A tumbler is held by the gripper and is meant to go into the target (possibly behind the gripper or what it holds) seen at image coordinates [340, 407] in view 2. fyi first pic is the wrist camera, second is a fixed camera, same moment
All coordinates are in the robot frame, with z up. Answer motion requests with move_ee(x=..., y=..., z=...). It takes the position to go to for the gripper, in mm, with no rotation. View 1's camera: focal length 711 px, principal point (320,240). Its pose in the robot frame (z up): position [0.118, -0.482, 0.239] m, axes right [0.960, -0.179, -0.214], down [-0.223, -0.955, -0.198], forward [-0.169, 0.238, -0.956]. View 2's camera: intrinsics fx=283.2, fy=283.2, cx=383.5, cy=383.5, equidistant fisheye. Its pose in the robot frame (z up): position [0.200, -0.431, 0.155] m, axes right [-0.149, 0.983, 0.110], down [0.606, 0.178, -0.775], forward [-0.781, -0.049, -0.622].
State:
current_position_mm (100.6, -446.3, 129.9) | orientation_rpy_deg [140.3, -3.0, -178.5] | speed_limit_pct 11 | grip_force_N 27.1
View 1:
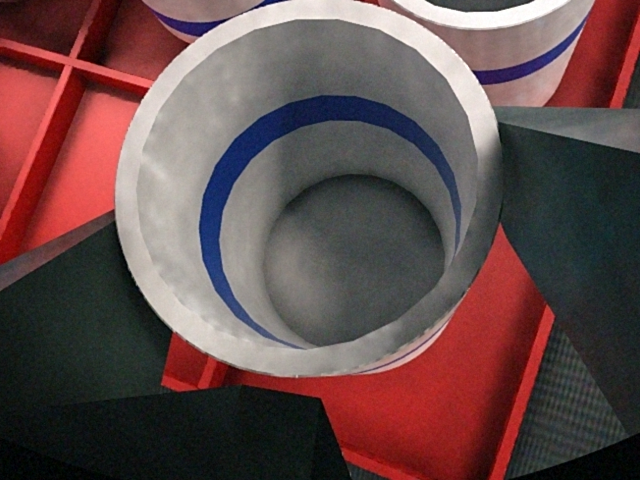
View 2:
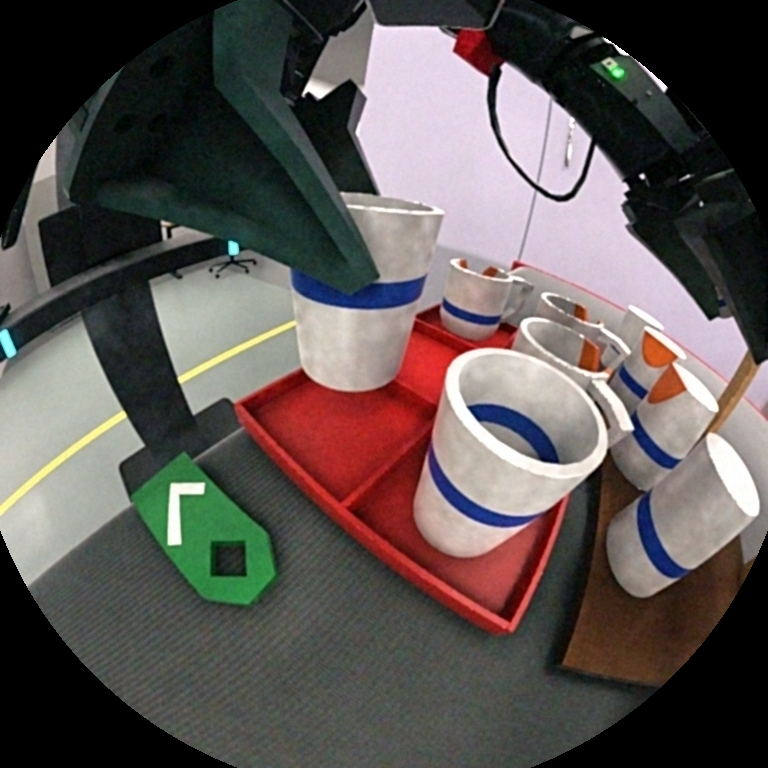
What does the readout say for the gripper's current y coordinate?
-446.3 mm
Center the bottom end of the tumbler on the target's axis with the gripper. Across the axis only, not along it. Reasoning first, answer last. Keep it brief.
Now at (100.6, -446.3, 129.9)
Move by (1.2, -3.8, 0.0)
x: 100.6 + 1.2 = 101.8
y: -446.3 - 3.8 = -450.1
z: 129.9 + 0.0 = 129.9
Answer: move_ee(x=101.8, y=-450.1, z=129.9)
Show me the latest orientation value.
[140.3, -3.0, -178.5]
